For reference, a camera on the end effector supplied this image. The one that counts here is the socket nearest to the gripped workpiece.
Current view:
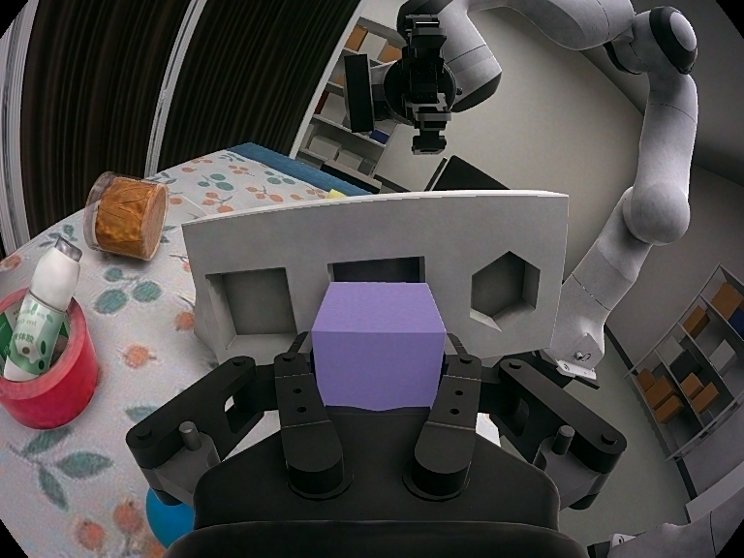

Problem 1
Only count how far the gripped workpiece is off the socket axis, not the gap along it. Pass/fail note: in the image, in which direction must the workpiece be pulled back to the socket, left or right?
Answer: Right
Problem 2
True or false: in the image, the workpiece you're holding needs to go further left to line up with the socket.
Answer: False
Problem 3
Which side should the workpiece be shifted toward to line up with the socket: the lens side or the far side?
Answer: the lens side
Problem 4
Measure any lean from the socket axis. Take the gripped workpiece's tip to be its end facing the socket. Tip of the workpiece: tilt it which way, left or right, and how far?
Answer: 2° to the left
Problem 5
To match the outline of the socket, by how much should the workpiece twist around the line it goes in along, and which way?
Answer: Anticlockwise, 5°.
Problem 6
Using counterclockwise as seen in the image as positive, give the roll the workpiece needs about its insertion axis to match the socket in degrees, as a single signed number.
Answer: 5
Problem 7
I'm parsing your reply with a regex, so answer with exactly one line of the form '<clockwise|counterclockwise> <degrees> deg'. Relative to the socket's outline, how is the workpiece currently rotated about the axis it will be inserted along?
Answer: clockwise 5 deg
